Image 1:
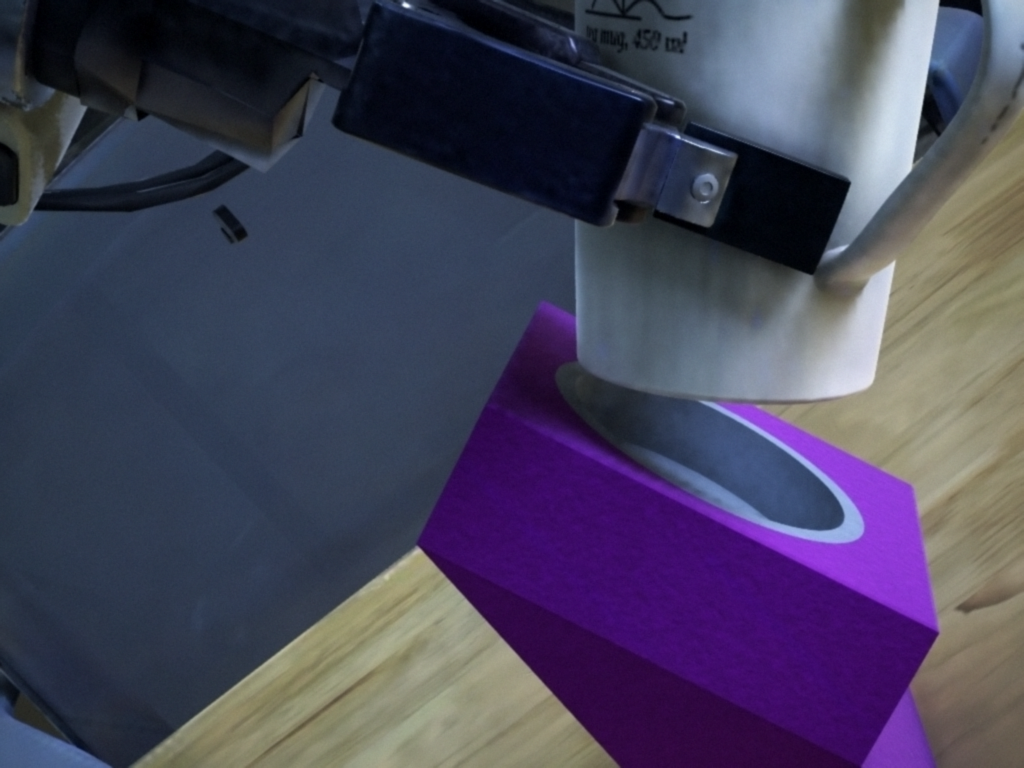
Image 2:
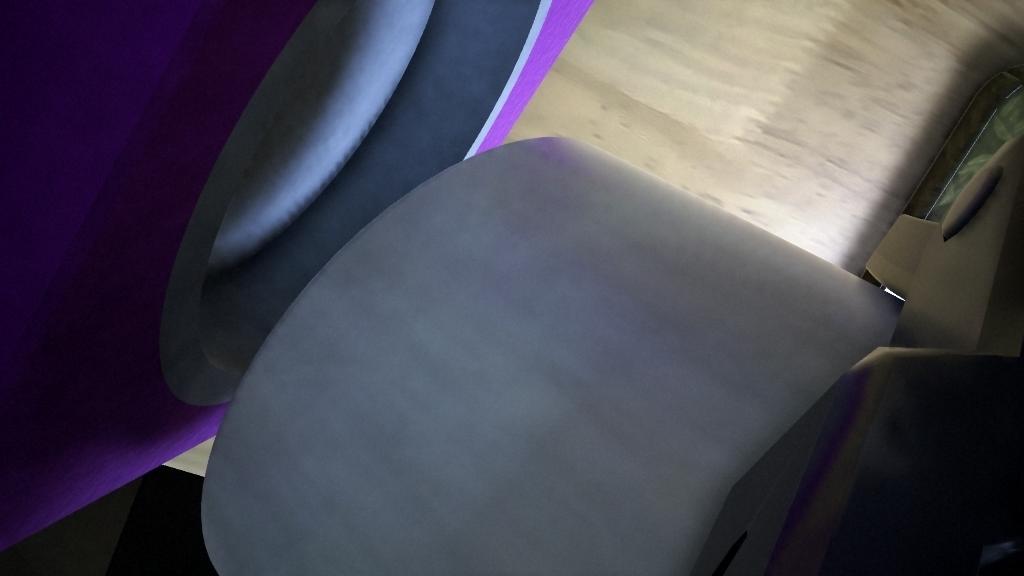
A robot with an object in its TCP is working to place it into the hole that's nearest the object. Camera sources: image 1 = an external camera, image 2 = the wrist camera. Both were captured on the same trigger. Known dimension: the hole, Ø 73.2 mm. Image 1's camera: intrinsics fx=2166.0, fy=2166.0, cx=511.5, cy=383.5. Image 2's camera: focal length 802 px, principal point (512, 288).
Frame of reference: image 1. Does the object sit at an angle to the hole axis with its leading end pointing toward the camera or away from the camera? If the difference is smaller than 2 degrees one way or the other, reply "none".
none

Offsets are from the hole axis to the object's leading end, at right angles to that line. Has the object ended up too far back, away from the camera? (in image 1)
No
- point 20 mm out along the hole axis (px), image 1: (748, 377)
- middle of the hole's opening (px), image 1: (710, 448)
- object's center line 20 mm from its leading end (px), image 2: (559, 477)
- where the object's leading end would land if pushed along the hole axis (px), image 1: (678, 457)
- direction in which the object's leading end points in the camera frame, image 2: [-0.70, -0.54, 0.46]

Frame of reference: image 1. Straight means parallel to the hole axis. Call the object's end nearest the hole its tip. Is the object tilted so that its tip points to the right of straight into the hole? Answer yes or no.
yes

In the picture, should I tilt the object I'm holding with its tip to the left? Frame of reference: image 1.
Yes
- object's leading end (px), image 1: (724, 372)
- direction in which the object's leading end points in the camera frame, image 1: [-0.06, 0.97, 0.22]
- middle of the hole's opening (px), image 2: (397, 149)
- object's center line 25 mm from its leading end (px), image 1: (732, 265)
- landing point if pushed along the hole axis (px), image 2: (301, 271)
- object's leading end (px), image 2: (445, 375)
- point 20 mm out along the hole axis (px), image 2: (519, 233)
